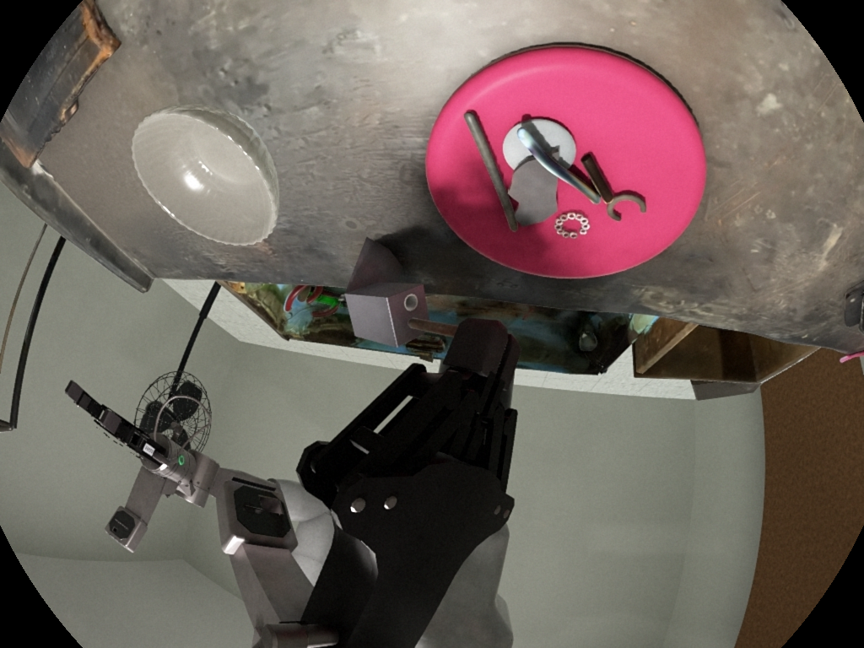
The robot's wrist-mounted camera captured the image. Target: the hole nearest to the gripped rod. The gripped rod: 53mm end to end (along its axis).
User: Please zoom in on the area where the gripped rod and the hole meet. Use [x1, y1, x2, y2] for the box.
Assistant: [370, 270, 470, 370]
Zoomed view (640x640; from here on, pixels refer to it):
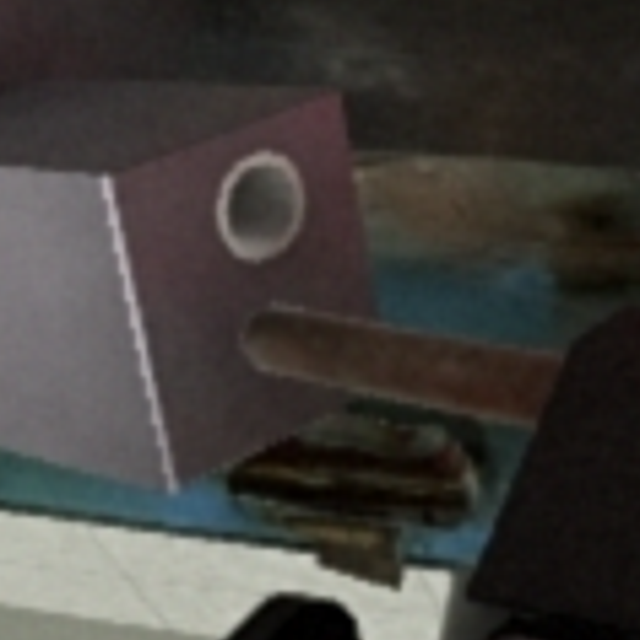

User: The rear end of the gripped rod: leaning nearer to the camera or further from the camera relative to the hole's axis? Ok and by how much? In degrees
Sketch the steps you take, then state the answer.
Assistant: If it were straight, the gripped rod would be seen about 42° from end-on
It's seen about 41° from end-on
Its rear end leans 42 - 41 = 1° nearer to the camera, so its leading end points further from the camera
=> nearer, 1°

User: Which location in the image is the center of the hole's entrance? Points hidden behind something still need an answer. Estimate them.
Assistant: (261, 206)

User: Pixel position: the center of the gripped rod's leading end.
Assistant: (252, 334)

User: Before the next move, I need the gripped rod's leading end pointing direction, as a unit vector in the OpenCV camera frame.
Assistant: [-0.70, -0.12, 0.70]

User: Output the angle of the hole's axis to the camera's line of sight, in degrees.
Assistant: 41°

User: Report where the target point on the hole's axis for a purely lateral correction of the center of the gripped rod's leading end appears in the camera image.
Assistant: (278, 208)

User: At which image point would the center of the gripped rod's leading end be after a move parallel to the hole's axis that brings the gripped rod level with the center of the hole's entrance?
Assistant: (236, 331)
